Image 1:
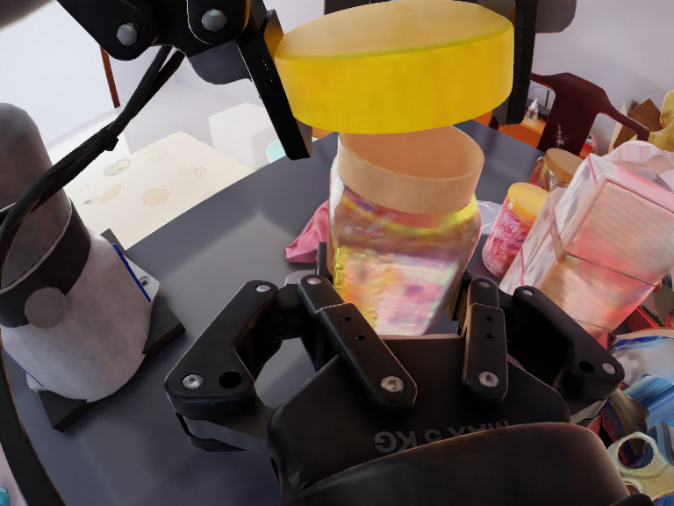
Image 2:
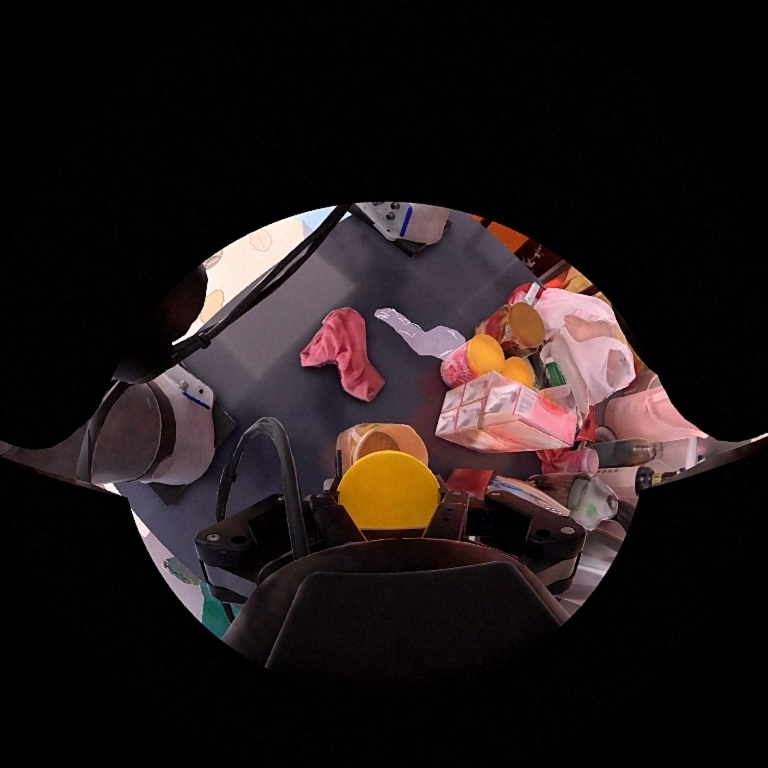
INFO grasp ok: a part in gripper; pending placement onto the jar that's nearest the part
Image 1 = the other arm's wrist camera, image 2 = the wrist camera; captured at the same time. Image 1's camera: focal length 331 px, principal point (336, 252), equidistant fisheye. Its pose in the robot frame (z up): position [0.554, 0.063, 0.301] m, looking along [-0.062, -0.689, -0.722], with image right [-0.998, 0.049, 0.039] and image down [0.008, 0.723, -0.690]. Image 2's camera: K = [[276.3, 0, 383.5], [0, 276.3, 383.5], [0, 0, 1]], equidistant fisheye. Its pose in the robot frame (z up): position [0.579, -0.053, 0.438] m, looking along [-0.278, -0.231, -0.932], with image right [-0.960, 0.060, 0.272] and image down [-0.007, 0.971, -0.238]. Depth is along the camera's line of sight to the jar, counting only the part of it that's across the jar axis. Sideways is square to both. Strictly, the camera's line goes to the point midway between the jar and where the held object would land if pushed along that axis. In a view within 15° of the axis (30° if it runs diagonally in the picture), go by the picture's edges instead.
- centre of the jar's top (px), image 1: (413, 138)
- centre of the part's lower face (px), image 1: (397, 75)
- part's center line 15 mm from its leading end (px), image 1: (388, 21)
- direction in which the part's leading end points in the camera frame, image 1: [0.22, 0.61, 0.76]
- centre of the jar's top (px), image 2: (393, 461)
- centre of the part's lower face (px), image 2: (388, 498)
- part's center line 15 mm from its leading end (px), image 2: (389, 505)
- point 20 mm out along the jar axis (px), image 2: (403, 461)
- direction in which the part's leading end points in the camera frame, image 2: [-0.01, 0.16, 0.99]
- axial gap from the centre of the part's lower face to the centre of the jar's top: 28.9 mm
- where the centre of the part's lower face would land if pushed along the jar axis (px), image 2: (376, 492)
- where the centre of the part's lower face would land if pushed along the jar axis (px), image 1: (384, 167)
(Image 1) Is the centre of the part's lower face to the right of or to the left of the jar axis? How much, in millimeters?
left, 7.6 mm
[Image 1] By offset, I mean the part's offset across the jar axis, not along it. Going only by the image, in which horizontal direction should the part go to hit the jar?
Rightward
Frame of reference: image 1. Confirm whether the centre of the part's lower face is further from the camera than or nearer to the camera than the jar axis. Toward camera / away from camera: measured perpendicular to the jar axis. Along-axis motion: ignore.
nearer
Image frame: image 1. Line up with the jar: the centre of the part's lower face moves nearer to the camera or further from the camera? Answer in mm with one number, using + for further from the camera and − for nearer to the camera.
24.1
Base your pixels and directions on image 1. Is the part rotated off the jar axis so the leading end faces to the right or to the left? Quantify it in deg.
right, 14°
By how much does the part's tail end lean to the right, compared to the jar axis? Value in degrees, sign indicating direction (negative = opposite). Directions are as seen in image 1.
-14
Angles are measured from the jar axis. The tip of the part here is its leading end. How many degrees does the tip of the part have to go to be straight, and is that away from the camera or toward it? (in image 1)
8°, toward the camera
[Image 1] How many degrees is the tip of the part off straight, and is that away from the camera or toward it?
8°, away from the camera
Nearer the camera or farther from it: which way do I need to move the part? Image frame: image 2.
Farther from it.
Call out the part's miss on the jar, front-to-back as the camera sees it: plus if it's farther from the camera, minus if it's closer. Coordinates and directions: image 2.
-5.7 mm
